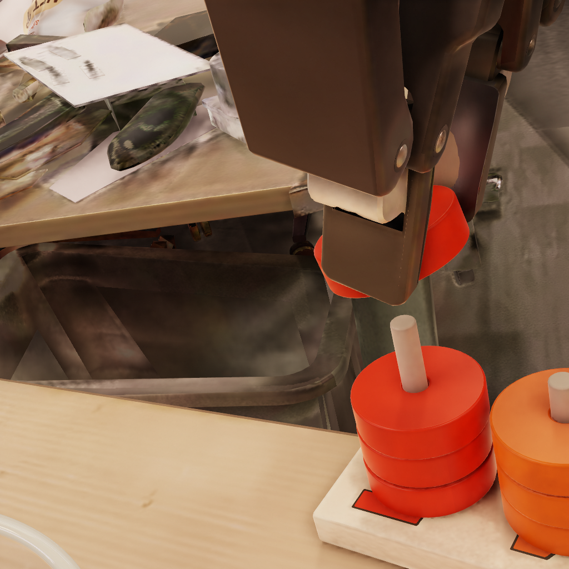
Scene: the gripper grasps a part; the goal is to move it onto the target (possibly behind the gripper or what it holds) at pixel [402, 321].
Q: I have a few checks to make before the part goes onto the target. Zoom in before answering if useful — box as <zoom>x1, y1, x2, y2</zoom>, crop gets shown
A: <zoom>190, 120, 460, 390</zoom>
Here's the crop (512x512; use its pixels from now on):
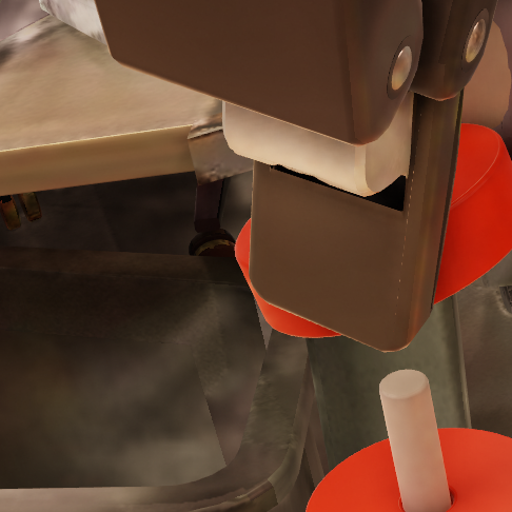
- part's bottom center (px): x=394, y=260
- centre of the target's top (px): x=402, y=381
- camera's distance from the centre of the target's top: 23.3 cm
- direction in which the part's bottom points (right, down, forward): [0.42, 0.84, 0.35]
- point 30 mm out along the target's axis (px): x=364, y=190
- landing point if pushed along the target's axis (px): x=419, y=391
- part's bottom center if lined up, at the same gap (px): x=377, y=252
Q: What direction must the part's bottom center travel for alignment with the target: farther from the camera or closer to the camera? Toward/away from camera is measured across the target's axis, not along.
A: farther
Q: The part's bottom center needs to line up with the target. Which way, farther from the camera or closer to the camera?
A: farther
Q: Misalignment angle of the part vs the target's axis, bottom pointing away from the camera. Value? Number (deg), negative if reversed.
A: -7
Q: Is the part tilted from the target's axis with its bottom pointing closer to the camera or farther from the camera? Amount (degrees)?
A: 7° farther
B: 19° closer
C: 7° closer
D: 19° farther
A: C
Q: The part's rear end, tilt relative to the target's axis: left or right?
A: left
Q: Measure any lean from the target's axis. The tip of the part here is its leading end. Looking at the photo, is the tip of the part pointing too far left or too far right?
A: It's pointing too far right.
